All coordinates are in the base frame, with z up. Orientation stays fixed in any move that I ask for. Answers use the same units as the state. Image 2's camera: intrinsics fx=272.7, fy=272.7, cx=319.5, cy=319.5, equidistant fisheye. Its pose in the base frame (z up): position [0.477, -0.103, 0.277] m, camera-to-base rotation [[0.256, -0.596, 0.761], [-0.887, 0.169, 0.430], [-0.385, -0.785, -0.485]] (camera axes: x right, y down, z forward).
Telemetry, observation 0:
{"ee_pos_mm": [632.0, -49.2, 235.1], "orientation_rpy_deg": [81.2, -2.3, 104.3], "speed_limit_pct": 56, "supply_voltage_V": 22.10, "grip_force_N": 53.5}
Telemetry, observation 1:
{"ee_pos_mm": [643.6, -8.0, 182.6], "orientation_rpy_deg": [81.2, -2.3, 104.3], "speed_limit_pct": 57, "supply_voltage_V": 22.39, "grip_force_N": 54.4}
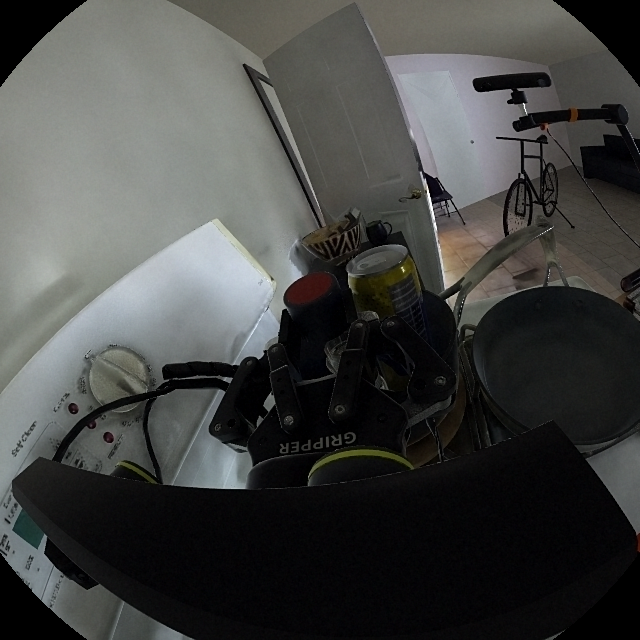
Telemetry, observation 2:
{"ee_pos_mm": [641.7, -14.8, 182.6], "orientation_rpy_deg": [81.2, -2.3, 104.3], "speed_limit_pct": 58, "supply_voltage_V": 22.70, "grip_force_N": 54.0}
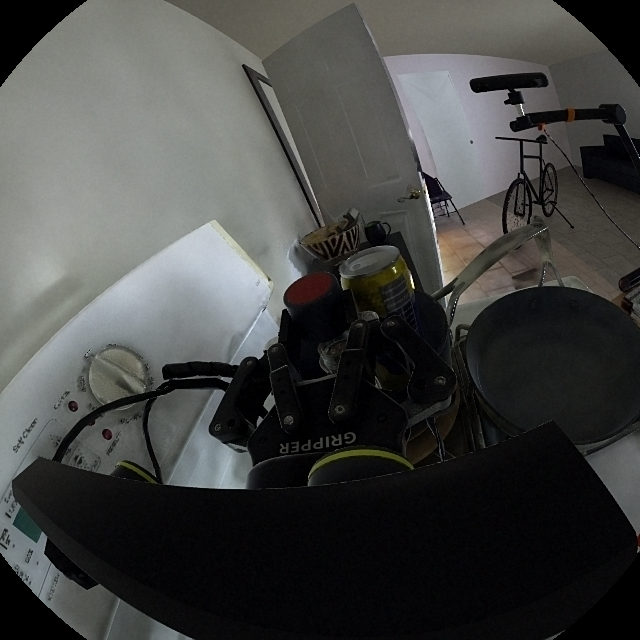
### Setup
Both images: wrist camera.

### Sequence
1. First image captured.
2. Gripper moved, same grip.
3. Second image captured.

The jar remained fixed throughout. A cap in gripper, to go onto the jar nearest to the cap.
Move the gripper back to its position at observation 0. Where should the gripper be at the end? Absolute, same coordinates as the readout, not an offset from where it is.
[632.0, -49.2, 235.1]
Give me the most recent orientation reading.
[81.2, -2.3, 104.3]
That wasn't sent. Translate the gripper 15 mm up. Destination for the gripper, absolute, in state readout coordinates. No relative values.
[641.7, -14.8, 197.6]
